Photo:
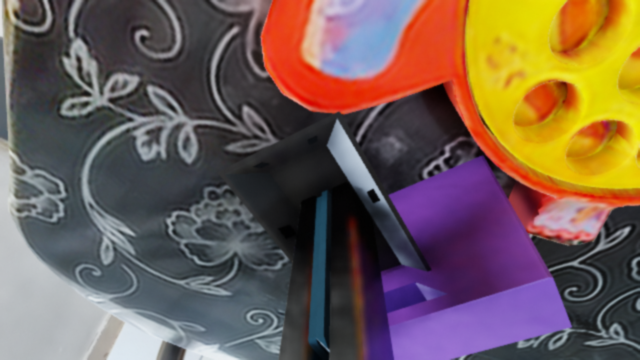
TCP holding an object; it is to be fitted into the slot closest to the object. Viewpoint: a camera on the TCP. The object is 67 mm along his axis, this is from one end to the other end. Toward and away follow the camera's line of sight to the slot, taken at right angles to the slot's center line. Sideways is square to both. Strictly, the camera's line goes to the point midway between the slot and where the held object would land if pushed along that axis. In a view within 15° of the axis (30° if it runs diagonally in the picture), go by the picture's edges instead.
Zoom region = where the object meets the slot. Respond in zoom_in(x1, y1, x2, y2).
zoom_in(170, 80, 450, 360)
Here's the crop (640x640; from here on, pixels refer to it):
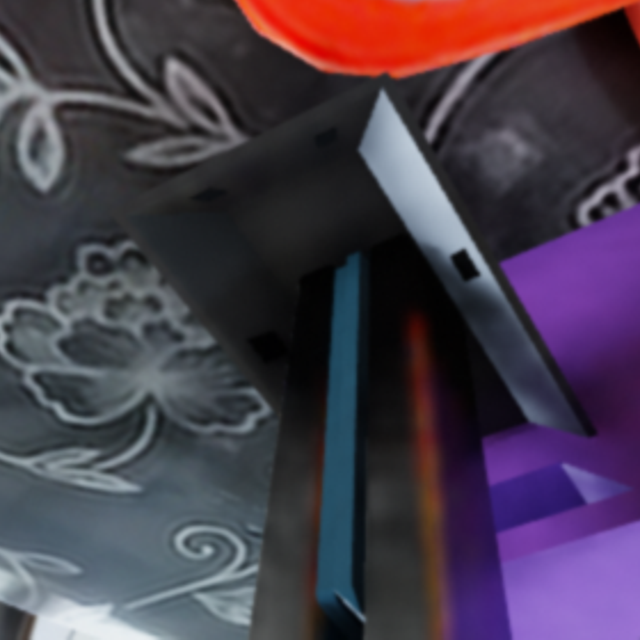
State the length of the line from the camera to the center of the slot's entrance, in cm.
14.8 cm
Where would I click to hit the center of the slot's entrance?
(497, 507)
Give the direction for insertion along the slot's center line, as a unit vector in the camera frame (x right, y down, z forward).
[0.51, 0.72, 0.48]
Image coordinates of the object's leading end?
(471, 456)
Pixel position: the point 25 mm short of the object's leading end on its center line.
(398, 351)
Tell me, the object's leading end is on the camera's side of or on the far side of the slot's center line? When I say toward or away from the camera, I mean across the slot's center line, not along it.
Far side
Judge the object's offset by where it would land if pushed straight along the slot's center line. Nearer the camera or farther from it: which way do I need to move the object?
Nearer the camera.
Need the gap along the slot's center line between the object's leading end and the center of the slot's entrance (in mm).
2.6
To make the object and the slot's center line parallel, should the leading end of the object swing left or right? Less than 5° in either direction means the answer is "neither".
neither
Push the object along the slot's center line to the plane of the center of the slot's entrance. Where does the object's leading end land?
(478, 466)
